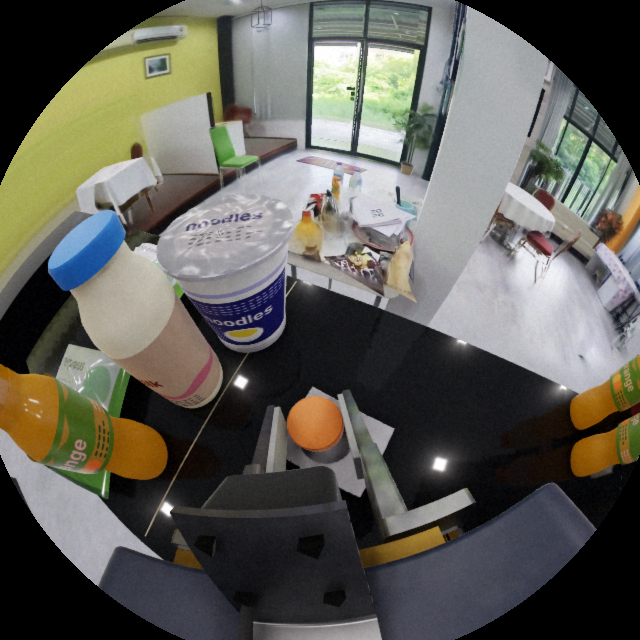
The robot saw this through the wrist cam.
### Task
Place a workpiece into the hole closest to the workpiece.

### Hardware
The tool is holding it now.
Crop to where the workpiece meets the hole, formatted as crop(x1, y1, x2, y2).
crop(230, 350, 370, 490)
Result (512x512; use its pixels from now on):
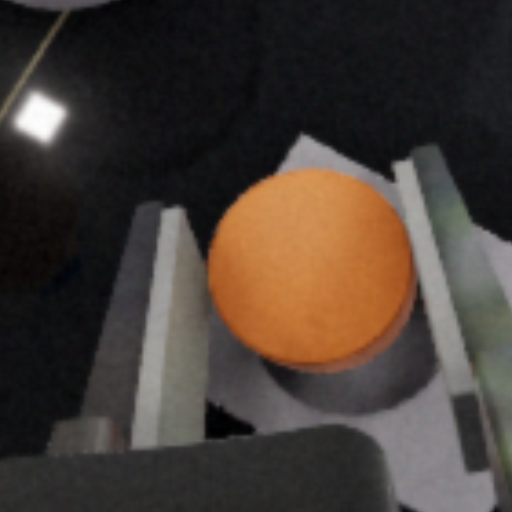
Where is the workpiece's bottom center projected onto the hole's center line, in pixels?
(355, 313)
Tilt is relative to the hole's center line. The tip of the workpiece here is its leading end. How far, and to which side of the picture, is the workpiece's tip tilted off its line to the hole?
9° to the right
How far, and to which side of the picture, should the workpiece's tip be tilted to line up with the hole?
9° to the left
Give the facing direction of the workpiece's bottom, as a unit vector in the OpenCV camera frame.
[0.11, 0.57, 0.82]
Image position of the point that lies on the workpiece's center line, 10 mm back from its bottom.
(314, 272)
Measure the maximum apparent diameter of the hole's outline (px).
204 px
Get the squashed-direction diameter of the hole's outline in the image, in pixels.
194 px
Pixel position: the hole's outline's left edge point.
(250, 315)
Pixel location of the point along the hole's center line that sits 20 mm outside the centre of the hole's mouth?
(362, 301)
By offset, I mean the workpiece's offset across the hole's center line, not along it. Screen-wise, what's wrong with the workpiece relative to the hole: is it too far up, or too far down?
It's too far up on the screen.
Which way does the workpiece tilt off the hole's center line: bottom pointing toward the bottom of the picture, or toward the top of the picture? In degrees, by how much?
0°
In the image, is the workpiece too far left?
Yes
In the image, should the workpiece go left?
No
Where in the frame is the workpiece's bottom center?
(322, 282)
